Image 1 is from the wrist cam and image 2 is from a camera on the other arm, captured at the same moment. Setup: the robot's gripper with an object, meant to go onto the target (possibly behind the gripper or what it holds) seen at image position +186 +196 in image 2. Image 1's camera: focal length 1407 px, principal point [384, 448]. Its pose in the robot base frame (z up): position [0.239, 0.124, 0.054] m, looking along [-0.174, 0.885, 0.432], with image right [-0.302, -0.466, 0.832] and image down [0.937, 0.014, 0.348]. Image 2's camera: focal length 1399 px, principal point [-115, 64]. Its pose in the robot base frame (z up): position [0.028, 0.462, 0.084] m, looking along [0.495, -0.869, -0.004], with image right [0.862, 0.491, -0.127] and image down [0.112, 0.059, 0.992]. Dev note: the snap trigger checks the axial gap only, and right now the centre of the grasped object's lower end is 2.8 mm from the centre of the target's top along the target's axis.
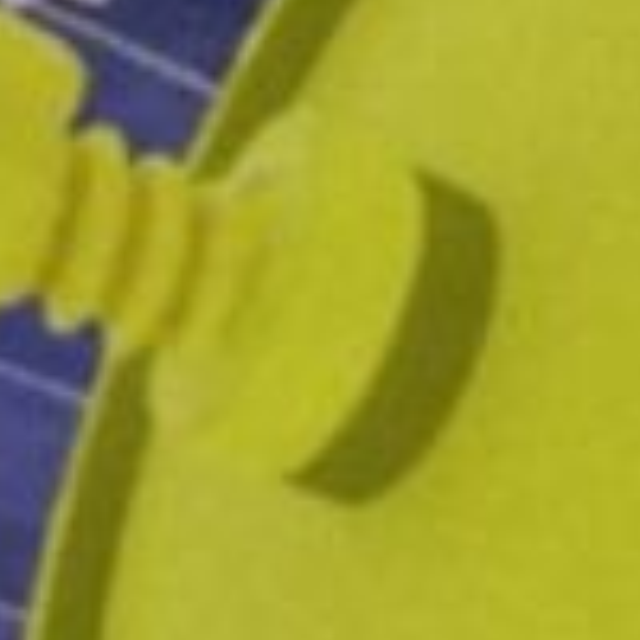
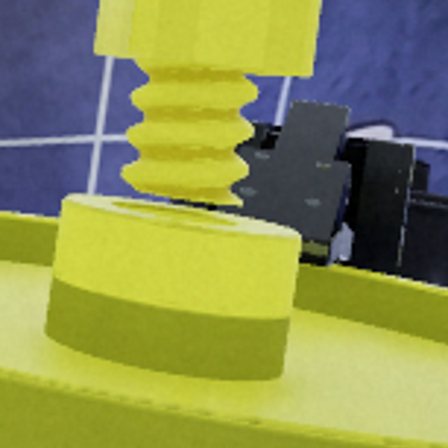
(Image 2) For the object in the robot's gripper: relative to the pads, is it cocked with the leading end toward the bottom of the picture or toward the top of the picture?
Up
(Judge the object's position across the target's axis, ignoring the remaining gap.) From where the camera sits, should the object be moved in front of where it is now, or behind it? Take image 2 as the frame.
behind
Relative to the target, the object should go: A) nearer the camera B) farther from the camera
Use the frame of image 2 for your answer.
B
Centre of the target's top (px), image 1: [205, 299]
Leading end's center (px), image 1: [226, 270]
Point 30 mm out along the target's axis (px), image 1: [426, 397]
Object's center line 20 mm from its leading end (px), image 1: [372, 335]
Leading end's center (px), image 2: [180, 214]
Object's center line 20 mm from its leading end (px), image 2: [164, 327]
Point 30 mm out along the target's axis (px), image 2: [165, 361]
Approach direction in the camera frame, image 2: [0.13, -0.99, 0.00]
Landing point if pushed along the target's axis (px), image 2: [182, 198]
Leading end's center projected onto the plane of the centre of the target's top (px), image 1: [205, 261]
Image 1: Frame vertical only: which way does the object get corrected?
Toward the bottom
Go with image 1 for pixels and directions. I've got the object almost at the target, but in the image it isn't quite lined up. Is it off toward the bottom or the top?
top
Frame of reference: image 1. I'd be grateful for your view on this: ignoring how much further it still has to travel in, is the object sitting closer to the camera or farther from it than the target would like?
farther
